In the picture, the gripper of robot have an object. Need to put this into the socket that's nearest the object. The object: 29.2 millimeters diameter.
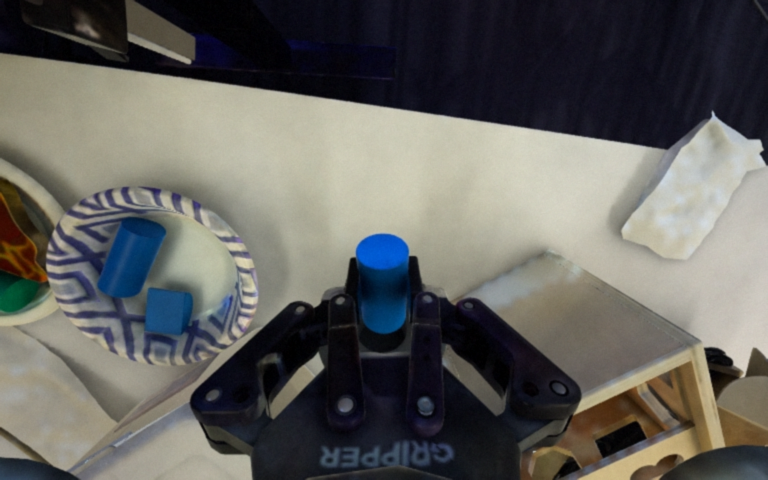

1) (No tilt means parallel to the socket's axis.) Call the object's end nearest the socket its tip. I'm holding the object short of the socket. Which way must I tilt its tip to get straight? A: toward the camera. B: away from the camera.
B
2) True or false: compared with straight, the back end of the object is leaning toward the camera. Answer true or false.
false
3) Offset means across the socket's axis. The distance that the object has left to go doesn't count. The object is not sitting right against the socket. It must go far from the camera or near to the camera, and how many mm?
Near to the camera, by 3.8 mm.
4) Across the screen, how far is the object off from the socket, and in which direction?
1.8 mm to the right
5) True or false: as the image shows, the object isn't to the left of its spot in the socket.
True
